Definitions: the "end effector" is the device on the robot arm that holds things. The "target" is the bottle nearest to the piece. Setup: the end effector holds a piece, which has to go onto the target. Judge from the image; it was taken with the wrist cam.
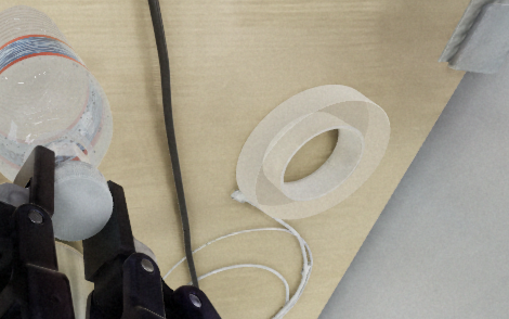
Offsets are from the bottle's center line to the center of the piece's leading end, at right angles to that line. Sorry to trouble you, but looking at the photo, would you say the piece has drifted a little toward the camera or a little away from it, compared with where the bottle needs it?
away
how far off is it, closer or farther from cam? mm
farther, 1.7 mm
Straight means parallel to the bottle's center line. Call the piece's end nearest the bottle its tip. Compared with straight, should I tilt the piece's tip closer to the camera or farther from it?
Closer to the camera.
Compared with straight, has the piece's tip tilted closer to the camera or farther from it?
Farther from the camera.
